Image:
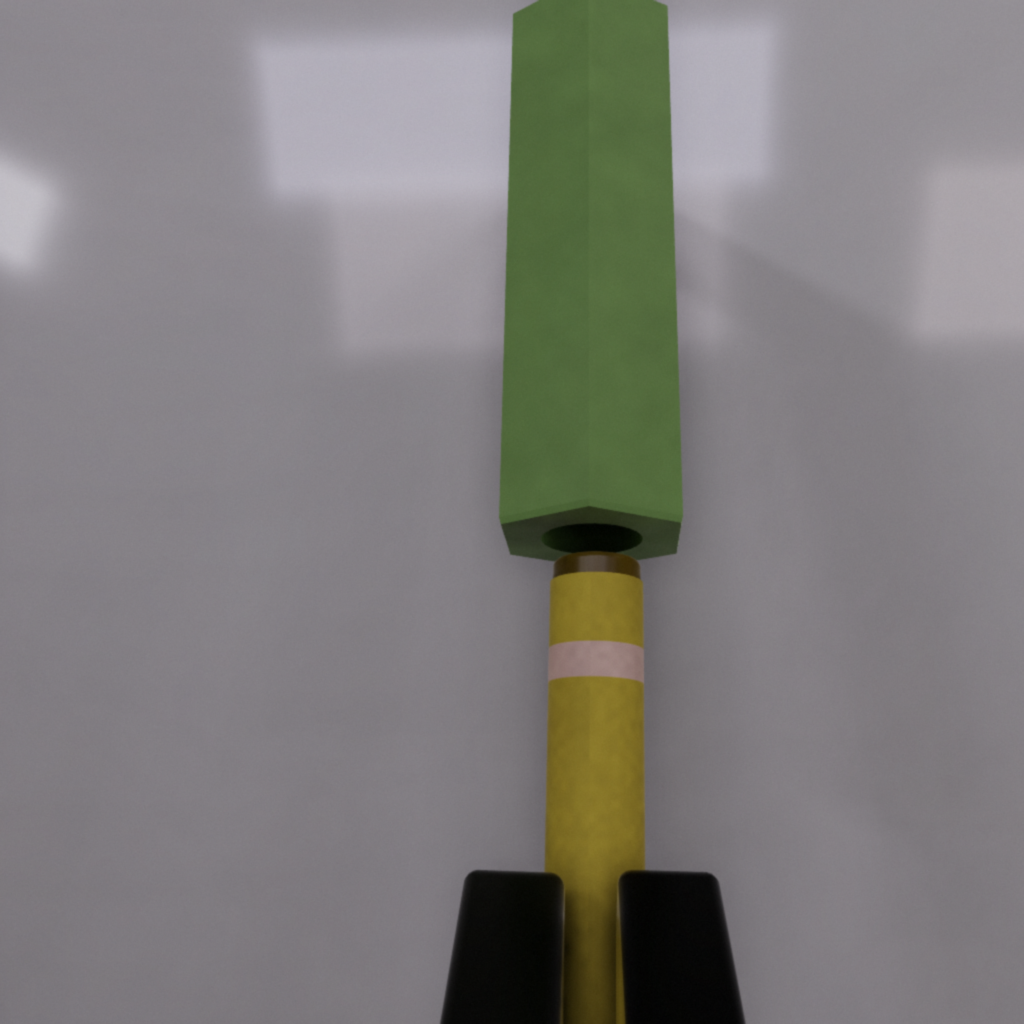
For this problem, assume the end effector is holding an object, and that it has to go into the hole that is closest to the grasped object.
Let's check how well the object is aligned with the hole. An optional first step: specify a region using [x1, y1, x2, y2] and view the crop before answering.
[330, 430, 820, 920]
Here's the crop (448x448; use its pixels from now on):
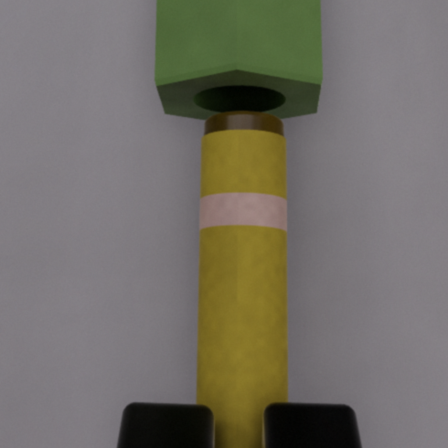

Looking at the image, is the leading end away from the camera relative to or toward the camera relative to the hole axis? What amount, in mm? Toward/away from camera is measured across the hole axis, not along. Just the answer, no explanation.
Toward, 2 mm

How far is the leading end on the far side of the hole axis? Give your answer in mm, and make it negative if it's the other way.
-2

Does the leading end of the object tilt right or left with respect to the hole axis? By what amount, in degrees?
Right, 1°

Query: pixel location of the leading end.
(243, 120)

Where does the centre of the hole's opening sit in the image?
(239, 100)

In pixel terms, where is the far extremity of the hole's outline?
(239, 113)

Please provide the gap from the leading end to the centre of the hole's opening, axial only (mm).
3 mm

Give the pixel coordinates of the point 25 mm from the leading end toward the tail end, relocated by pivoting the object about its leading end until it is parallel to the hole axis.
(244, 400)

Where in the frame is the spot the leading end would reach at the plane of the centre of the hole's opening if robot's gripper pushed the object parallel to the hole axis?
(243, 92)
